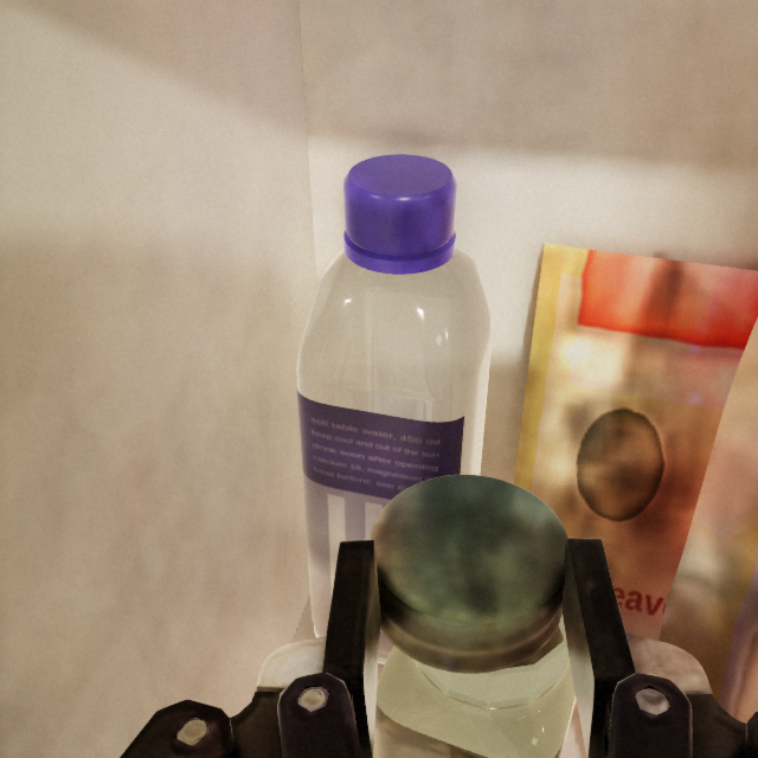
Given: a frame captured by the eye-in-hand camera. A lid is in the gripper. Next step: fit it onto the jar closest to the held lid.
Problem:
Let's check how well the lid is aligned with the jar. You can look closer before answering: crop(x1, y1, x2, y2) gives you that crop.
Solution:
crop(200, 318, 640, 758)
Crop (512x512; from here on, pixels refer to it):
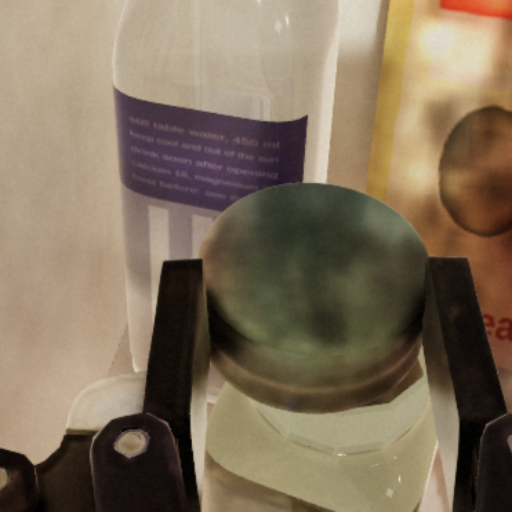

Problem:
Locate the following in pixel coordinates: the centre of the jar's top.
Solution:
(340, 331)

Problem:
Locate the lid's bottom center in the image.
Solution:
(308, 315)

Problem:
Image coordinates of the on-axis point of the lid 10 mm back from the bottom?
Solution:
(311, 280)

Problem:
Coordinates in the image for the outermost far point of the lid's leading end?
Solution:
(317, 234)

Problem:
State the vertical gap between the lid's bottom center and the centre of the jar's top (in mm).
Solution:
7

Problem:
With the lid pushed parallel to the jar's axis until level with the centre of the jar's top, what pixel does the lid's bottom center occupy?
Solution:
(307, 336)

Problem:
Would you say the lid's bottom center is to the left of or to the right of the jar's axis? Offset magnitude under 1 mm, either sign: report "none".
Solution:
Left

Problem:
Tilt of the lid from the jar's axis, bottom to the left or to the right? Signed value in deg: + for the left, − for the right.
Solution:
-1

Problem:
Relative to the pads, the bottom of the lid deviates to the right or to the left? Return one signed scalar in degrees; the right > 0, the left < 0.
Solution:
-3

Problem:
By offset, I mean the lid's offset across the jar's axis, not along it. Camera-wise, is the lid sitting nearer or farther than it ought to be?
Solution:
nearer

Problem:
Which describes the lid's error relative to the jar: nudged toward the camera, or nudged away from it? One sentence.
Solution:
It's nudged toward the camera.

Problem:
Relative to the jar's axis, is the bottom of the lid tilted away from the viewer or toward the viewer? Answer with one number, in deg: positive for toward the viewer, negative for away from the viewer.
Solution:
1
